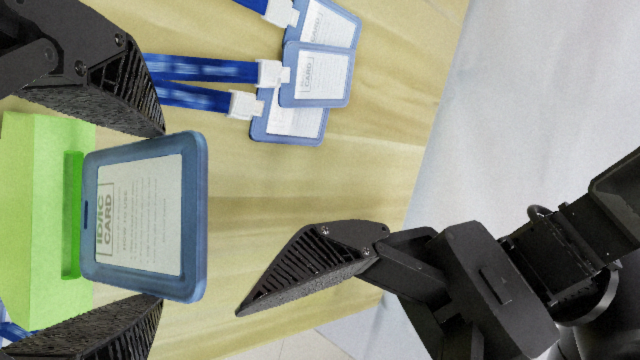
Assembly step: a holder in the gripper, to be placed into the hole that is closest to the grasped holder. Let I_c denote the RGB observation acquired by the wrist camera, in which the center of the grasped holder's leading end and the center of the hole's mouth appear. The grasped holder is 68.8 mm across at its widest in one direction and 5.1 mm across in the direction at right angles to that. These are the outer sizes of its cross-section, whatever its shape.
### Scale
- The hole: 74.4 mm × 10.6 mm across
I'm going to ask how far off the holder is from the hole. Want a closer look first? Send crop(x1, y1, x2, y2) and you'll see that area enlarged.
crop(0, 90, 270, 360)
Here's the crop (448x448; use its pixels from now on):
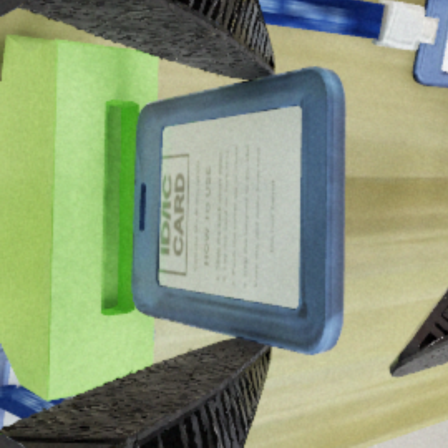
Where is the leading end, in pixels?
(140, 207)
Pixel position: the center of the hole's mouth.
(120, 206)
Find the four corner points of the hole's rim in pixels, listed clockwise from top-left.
(105, 99), (139, 101), (135, 312), (100, 316)
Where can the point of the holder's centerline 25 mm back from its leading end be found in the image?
(174, 207)
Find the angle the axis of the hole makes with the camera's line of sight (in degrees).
18
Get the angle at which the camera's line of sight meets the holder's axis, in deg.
21
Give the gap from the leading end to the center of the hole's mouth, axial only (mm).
16
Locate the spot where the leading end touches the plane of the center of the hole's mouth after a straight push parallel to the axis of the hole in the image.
(122, 207)
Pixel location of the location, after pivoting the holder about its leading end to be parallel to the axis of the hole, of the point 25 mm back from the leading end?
(171, 207)
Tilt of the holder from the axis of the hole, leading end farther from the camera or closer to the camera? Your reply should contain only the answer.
closer
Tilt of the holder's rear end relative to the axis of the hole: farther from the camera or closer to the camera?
farther
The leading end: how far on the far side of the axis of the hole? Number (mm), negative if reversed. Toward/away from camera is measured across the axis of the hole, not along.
+1
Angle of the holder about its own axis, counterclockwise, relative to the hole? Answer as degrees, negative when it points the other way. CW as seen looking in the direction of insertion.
-1
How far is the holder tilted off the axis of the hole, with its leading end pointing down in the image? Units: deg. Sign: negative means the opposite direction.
0
